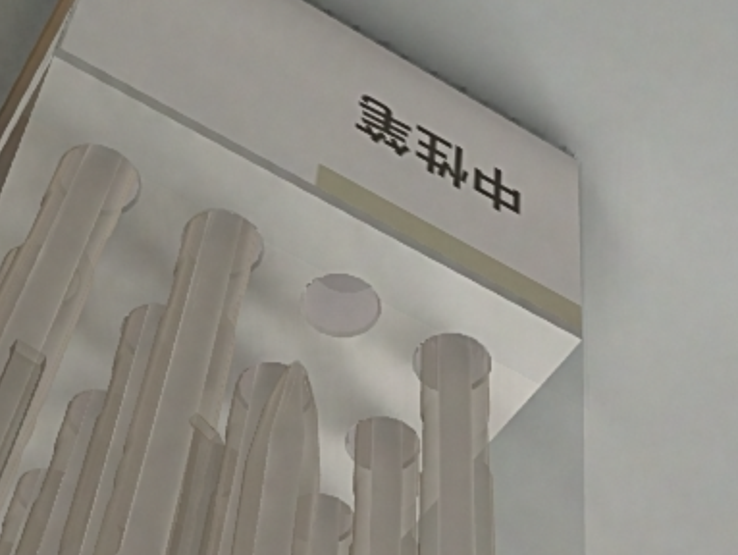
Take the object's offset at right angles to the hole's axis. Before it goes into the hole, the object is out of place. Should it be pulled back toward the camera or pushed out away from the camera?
Pulled back

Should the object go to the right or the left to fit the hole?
It should go to the right.

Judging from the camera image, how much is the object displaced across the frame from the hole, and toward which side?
4.4 mm toward the left
